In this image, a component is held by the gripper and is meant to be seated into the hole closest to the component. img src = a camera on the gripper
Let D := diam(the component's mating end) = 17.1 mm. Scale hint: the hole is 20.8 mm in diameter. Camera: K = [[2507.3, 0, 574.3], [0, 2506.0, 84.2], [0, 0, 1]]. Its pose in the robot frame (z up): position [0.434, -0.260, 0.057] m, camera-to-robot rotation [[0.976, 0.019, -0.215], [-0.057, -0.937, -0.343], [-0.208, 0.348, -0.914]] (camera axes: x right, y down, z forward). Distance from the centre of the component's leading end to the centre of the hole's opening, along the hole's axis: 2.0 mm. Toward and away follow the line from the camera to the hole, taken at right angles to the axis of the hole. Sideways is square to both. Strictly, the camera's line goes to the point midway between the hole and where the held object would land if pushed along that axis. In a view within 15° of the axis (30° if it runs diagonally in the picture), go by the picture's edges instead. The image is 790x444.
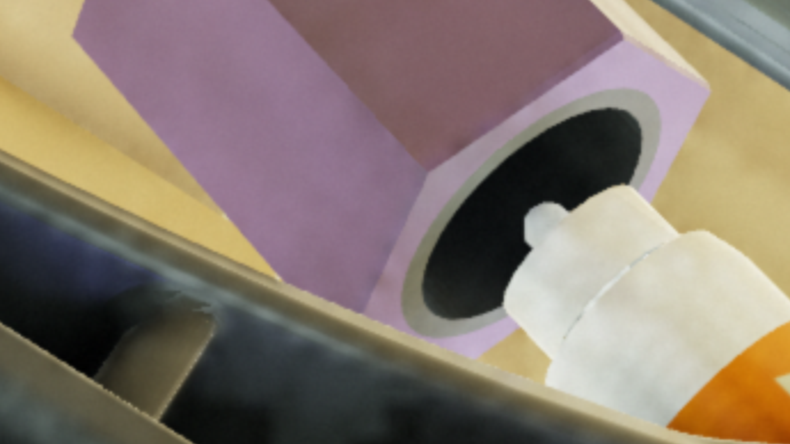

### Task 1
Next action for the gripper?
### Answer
Swing the component's back end 6 degrees towards the camera, pivoting on its leading end. Move the component 5 mm away from the camera. Then guide it straight in.

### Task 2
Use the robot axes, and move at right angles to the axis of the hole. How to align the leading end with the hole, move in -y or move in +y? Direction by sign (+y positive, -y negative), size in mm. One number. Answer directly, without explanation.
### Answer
-3

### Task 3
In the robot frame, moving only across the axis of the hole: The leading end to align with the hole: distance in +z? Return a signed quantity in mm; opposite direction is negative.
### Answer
-4

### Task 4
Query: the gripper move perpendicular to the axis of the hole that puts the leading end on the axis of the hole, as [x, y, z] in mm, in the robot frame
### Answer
[0.3, -3.5, -3.9]

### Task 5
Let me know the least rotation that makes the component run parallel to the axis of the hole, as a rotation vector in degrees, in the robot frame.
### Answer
[-4, -4, 2]

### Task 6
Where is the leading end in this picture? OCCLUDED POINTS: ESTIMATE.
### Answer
[532, 210]

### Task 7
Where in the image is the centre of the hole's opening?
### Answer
[534, 215]

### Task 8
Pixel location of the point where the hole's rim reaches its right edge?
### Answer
[636, 118]

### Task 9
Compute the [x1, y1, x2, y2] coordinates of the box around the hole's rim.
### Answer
[422, 108, 642, 319]

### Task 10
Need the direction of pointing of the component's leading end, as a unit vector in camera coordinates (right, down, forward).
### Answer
[-0.67, -0.66, 0.34]

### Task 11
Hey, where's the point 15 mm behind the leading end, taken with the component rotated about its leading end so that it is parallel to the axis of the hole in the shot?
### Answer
[667, 354]

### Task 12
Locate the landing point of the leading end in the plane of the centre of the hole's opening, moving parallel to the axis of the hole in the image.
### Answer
[514, 192]
